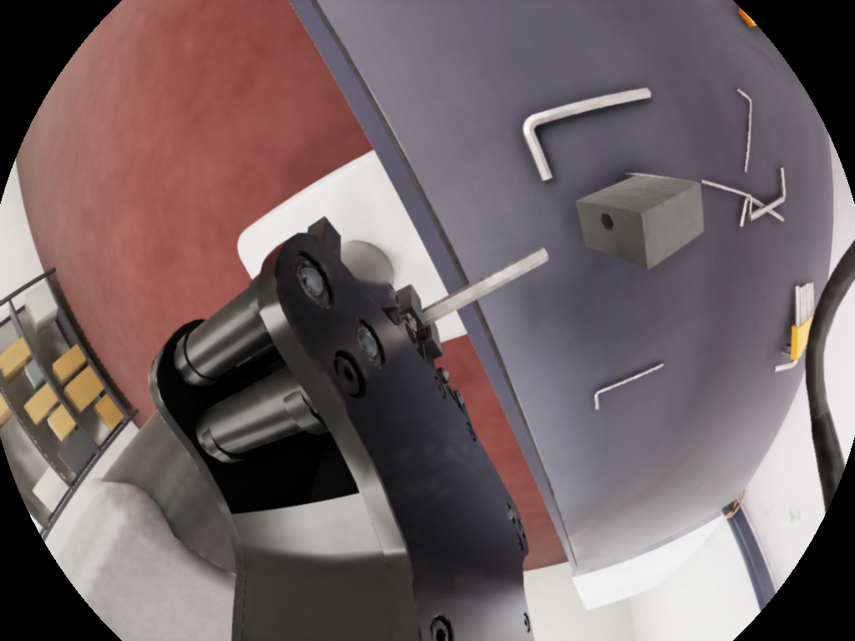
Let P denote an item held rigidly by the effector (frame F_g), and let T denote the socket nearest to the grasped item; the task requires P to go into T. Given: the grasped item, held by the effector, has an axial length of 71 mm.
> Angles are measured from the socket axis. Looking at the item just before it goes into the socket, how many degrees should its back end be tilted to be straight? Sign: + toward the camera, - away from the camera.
+5°
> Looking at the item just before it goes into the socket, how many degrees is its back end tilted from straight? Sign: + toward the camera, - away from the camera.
-5°
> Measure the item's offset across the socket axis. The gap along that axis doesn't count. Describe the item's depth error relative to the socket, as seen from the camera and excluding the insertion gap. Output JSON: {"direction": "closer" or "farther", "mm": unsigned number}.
{"direction": "closer", "mm": 4}
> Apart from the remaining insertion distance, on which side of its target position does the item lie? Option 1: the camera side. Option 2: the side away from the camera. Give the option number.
1
